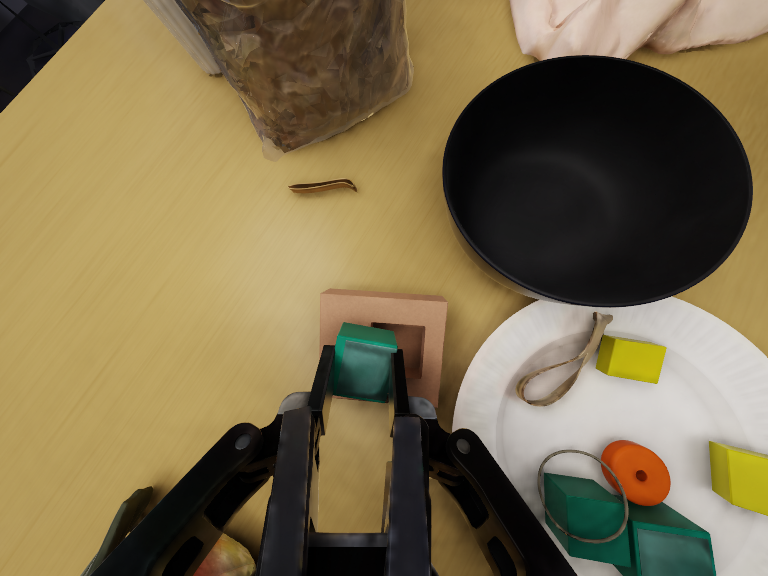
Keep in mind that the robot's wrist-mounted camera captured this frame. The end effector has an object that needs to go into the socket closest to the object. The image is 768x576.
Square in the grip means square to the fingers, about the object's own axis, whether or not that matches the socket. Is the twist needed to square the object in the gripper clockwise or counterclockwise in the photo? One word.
counterclockwise
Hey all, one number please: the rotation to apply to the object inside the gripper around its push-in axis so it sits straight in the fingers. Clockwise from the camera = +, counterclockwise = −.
-8°
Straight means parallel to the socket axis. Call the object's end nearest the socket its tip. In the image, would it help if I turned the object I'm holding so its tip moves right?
Yes
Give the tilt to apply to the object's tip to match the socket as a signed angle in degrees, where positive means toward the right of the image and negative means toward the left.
+6°
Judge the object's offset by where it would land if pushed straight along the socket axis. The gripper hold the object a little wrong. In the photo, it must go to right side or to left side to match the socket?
Right side
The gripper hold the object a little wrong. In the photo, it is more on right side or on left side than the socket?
Left side
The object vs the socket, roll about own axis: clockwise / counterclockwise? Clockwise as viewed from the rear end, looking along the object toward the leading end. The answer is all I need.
clockwise
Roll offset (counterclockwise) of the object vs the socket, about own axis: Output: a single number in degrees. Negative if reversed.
-9
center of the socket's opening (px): (396, 350)
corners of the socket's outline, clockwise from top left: (370, 322), (426, 326), (421, 379), (368, 374)
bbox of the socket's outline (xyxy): [368, 322, 426, 379]
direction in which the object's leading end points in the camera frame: [-0.05, -0.15, 0.99]
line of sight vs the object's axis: 24 degrees
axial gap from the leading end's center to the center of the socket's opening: 8.0 mm
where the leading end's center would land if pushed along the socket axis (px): (365, 346)
